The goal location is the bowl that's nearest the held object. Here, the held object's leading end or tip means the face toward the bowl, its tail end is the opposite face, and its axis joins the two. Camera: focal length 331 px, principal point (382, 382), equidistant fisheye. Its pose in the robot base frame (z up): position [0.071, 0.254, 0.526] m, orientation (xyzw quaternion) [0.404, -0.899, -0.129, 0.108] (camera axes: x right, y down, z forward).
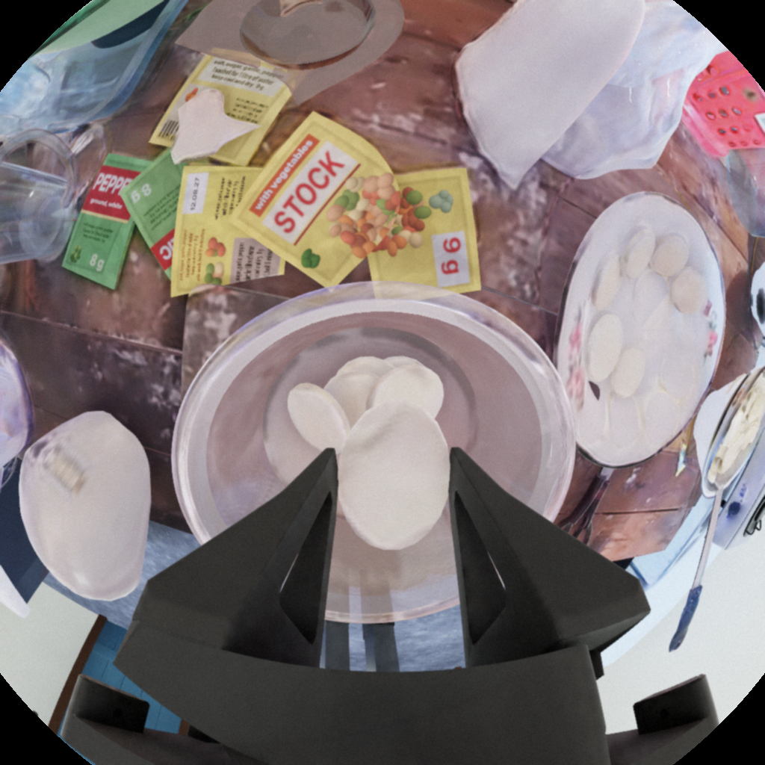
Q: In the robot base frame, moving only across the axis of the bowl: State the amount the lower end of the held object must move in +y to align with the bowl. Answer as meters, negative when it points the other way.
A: 0.0164
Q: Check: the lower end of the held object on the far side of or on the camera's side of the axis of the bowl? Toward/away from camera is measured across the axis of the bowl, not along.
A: camera's side
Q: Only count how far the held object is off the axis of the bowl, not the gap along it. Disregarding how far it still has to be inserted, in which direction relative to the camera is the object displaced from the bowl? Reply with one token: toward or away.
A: toward
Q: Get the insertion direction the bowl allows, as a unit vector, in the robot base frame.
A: [0.00, 0.00, -1.00]
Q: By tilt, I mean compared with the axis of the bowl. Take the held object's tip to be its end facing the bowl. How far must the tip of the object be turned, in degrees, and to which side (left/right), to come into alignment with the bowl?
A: 10 degrees, left
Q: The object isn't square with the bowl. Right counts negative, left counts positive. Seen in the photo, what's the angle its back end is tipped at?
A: 10°
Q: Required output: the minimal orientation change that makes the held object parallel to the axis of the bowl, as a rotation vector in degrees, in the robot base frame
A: [5, -11, 0]
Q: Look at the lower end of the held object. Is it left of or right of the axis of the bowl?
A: right
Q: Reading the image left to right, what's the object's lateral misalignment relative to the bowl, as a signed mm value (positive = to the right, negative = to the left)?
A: +6.2 mm
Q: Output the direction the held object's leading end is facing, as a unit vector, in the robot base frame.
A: [-0.18, -0.09, -0.98]
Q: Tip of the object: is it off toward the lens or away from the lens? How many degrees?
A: Away from the lens, 6°
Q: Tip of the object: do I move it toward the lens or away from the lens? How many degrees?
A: Toward the lens, 6°
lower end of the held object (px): (393, 479)
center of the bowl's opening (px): (382, 514)
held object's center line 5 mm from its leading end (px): (392, 486)
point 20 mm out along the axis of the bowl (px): (387, 549)
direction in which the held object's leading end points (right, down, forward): [0.10, -0.24, 0.97]
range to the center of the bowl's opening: 13.8 cm
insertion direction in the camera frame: [-0.09, -0.32, 0.94]
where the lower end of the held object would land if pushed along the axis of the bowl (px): (391, 471)
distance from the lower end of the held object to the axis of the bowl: 0.0216 m
